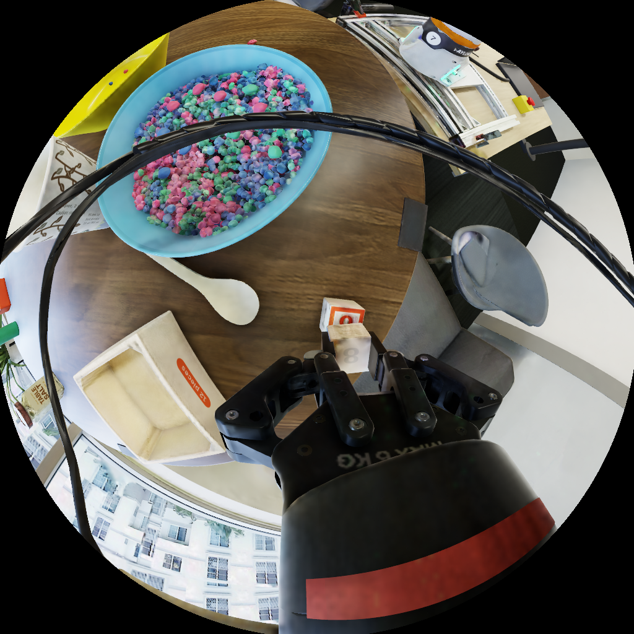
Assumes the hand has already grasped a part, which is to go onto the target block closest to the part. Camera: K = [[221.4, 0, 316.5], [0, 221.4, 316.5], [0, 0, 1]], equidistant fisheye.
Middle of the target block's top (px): (345,325)
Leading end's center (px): (344,340)
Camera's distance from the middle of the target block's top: 18.0 cm
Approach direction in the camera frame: [-0.15, -0.30, 0.94]
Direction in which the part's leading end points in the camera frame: [-0.04, -0.32, 0.95]
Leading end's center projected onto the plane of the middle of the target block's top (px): (343,338)
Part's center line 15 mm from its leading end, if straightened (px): (349,348)
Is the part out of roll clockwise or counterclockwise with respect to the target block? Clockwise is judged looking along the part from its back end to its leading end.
Counterclockwise
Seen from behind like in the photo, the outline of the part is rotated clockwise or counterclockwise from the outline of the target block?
counterclockwise
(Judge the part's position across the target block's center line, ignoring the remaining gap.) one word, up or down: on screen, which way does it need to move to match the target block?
up
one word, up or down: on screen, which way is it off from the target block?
down
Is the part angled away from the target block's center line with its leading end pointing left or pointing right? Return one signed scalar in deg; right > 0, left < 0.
6.2
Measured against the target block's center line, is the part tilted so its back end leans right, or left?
Left
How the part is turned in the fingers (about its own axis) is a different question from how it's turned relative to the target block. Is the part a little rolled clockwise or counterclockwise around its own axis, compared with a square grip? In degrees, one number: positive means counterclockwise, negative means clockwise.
5.2
